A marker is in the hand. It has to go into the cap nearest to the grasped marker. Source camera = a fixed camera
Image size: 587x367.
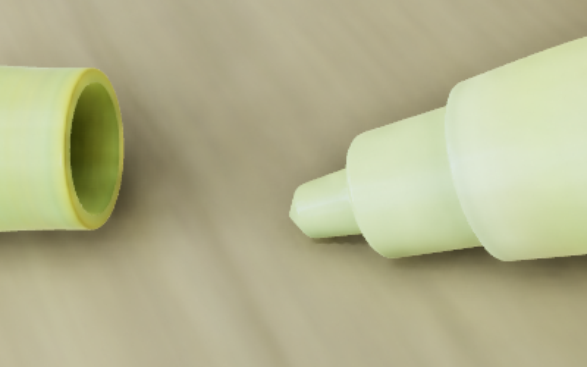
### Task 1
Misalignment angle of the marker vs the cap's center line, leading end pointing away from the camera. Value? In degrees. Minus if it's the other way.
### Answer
+14
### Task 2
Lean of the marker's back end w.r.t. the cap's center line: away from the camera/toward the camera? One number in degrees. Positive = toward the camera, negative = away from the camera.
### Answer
+14
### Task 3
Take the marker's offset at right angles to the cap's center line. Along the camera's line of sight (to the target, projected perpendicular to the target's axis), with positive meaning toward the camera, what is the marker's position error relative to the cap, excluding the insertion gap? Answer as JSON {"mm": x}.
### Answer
{"mm": -6}
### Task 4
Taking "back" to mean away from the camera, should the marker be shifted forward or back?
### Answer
forward
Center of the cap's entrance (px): (95, 148)
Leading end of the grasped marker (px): (288, 215)
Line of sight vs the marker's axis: 63°
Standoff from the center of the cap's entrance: 17 mm
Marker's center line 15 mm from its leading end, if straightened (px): (454, 219)
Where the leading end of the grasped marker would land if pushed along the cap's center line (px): (117, 212)
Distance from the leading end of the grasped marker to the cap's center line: 9 mm
